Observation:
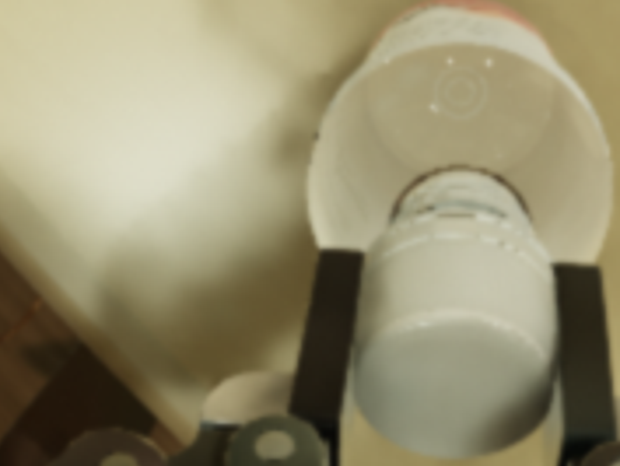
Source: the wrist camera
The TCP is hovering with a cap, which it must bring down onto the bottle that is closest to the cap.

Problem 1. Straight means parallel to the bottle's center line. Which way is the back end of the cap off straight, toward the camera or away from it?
Away from the camera, by 20°.

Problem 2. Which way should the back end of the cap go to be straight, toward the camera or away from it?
Toward the camera, by 20°.

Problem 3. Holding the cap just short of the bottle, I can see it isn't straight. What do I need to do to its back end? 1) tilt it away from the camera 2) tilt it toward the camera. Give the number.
2
